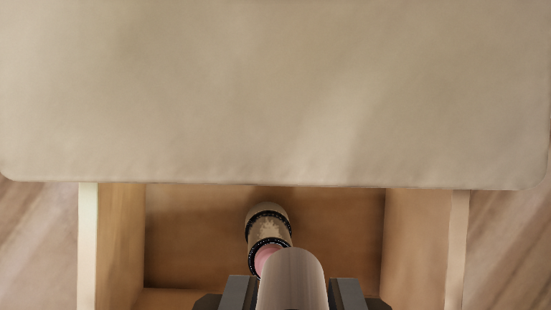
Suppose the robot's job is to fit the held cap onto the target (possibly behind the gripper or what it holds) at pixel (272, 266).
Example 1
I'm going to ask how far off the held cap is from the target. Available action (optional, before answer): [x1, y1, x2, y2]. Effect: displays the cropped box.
[240, 200, 350, 310]
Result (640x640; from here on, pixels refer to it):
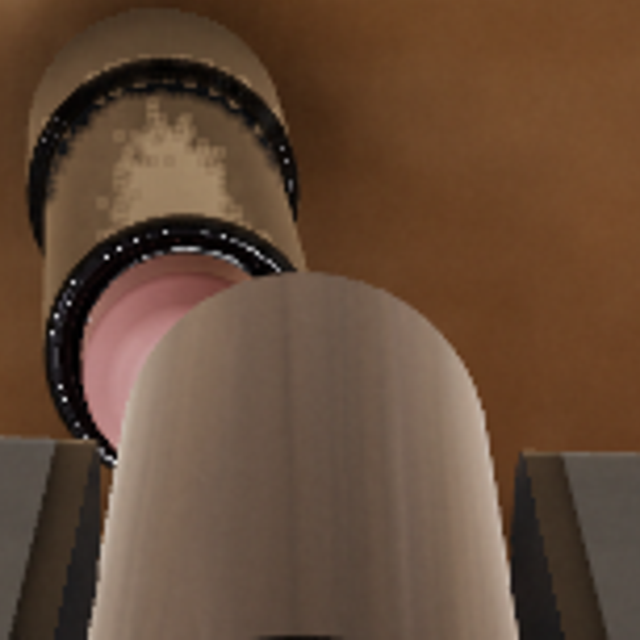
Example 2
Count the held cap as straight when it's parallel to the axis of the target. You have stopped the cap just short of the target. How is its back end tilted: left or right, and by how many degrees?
Left, 3°
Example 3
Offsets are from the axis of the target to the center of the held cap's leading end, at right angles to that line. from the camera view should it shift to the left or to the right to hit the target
to the left
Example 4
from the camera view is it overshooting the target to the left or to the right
to the right
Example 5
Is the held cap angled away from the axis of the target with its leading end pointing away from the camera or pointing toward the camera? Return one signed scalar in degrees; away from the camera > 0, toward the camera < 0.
1
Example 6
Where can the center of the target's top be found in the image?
[188, 387]
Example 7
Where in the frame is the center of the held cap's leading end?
[303, 452]
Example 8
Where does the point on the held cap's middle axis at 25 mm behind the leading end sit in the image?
[303, 610]
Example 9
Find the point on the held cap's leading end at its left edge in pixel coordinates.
[122, 479]
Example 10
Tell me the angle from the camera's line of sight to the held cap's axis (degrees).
16 degrees
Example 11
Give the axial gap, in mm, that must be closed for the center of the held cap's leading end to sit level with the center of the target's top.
15.2 mm
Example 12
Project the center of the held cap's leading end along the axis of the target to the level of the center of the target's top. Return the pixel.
[286, 374]
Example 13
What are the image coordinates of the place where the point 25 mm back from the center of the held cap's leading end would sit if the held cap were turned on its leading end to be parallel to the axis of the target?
[337, 612]
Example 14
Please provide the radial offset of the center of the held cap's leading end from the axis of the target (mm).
5.4 mm
